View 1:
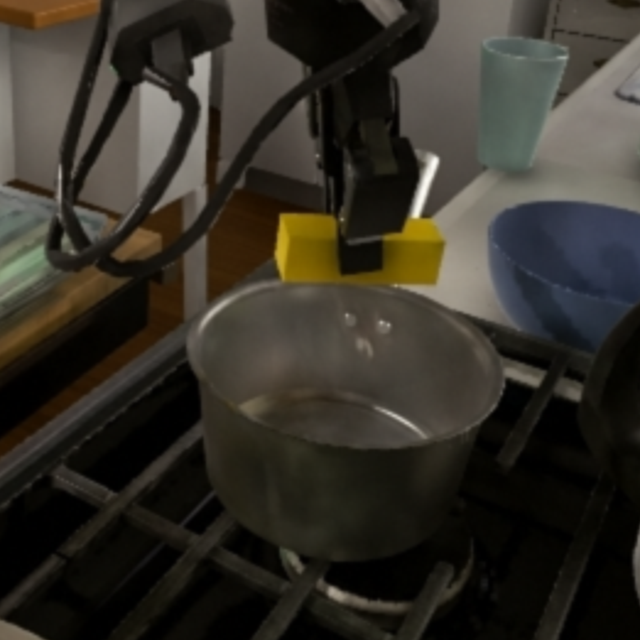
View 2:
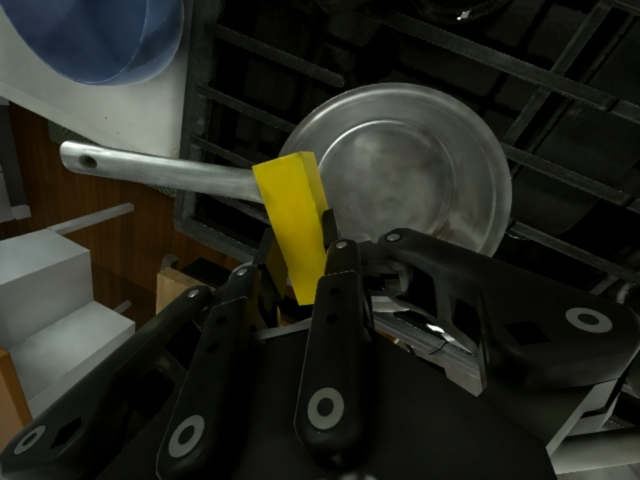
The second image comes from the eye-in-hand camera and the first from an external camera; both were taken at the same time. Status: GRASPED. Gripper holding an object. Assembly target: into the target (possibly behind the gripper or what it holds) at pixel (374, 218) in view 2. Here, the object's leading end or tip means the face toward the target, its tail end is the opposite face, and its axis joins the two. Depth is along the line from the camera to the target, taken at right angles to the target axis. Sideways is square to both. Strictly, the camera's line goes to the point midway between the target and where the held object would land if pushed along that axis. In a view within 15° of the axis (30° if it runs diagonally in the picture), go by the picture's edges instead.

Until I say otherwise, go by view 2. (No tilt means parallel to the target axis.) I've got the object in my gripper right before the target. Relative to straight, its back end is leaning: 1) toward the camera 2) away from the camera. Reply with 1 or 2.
1
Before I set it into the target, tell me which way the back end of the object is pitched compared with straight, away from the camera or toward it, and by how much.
Toward the camera by 3°
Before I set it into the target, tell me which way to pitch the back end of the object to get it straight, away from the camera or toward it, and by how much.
Away from the camera by 3°
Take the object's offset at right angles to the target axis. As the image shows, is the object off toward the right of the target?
No
